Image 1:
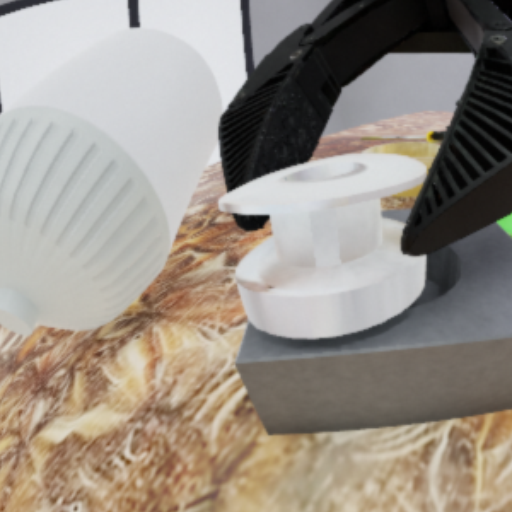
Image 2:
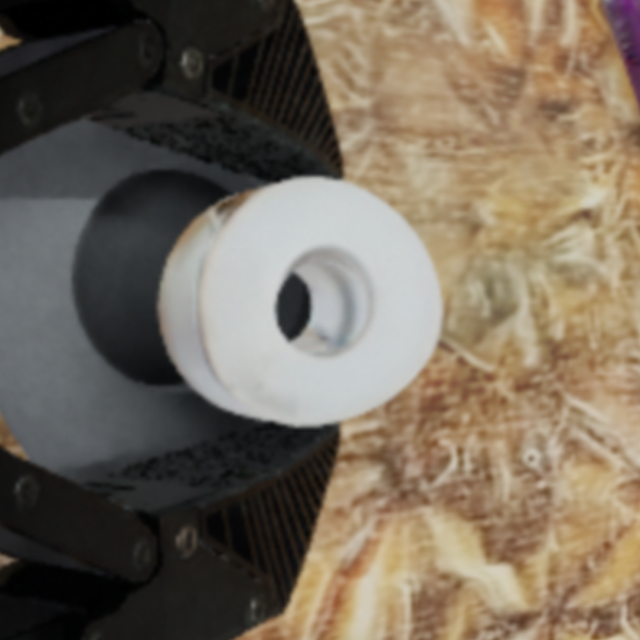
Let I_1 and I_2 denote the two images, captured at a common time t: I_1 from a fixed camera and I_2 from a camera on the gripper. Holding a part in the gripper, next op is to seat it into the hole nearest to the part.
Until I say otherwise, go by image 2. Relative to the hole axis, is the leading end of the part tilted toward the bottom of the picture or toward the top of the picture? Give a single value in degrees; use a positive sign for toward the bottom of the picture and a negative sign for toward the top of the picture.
+0.3

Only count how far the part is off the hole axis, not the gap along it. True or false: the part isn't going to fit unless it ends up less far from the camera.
True

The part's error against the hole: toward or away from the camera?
Away
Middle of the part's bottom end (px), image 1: [331, 277]
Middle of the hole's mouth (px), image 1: [378, 264]
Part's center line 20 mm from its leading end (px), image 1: [323, 211]
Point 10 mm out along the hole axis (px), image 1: [377, 235]
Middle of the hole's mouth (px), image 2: [192, 279]
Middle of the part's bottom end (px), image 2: [274, 307]
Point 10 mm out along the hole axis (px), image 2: [204, 278]
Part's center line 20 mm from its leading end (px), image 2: [306, 307]
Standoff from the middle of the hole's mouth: 4 mm
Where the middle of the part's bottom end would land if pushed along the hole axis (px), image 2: [268, 307]
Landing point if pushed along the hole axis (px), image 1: [332, 289]

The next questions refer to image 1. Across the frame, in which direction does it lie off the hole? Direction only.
left
